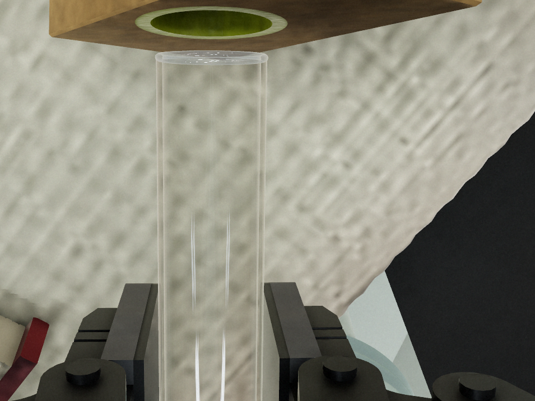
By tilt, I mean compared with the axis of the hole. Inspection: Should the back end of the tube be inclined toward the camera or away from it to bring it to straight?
The back end should be inclined 13.6° toward the camera.
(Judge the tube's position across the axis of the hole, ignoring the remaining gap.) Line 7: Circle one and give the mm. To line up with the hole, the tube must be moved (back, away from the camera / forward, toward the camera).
Forward, toward the camera, 4.3 mm
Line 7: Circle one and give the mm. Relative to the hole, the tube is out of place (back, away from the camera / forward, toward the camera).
Back, away from the camera, 4.3 mm
